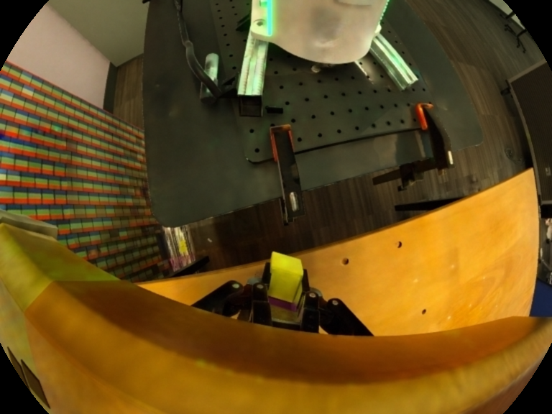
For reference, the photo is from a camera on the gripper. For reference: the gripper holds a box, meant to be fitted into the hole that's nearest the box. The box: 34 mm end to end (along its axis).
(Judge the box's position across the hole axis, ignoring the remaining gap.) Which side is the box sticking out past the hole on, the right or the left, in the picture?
left
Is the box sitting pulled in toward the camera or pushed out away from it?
Pushed out away from the camera, 3.6 mm.
